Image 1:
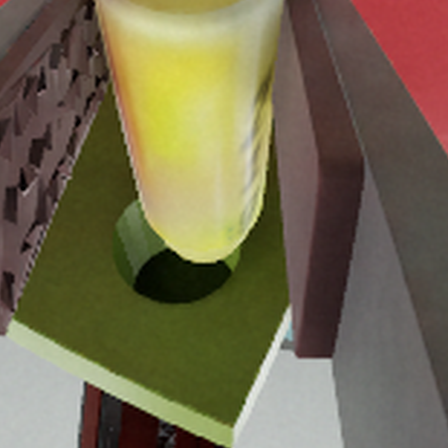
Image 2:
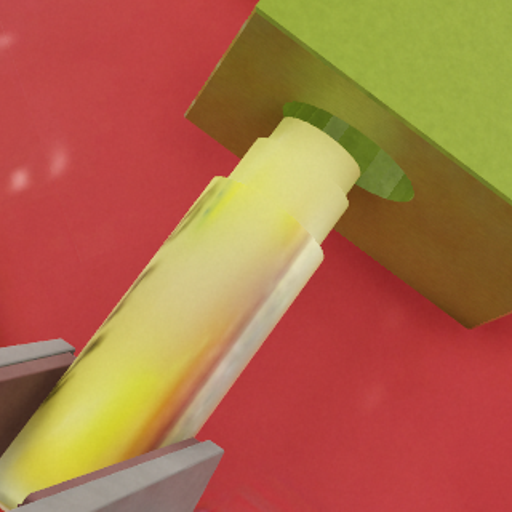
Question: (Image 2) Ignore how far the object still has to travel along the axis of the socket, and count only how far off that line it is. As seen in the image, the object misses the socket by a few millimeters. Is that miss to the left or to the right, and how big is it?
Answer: To the left, 4.3 mm

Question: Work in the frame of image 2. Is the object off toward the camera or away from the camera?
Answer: away from the camera
